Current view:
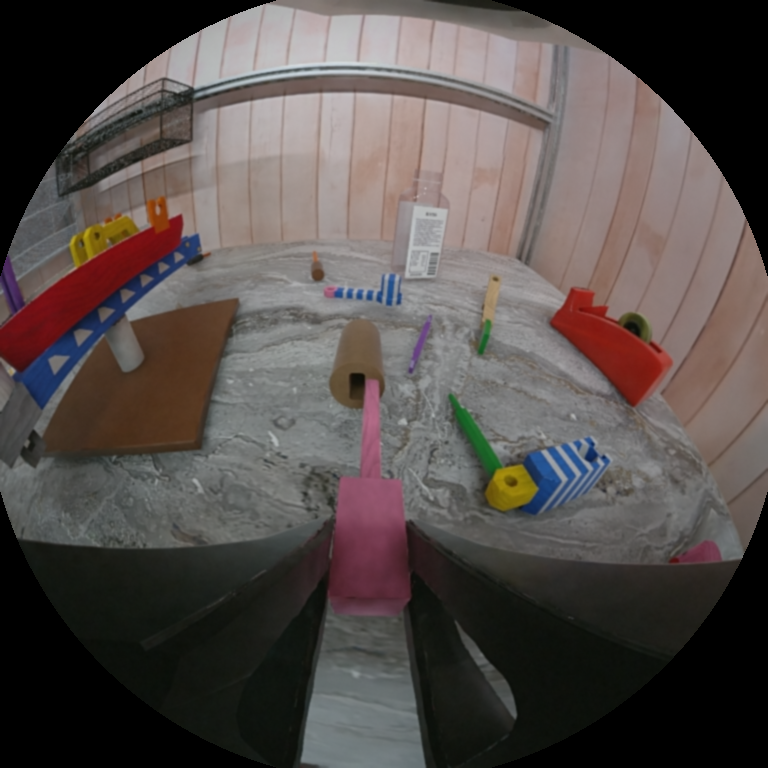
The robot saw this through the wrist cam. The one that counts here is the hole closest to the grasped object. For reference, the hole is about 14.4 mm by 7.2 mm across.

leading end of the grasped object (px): (371, 388)
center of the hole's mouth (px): (356, 386)
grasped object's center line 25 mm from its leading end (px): (370, 422)
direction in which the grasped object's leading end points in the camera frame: [-0.02, -0.51, 0.86]
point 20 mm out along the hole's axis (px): (355, 413)
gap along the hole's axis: 0.3 mm
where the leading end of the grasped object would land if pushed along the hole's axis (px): (371, 387)
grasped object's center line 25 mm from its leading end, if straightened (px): (372, 423)
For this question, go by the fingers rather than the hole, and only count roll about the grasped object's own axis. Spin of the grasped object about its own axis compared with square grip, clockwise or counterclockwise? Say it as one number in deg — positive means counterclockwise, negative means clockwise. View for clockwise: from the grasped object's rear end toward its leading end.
0
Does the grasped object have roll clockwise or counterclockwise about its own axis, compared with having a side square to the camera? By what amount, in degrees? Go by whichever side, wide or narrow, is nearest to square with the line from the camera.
2° clockwise
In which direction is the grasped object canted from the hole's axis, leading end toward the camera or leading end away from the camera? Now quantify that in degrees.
1° away
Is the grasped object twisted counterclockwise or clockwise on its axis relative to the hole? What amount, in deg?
2° clockwise
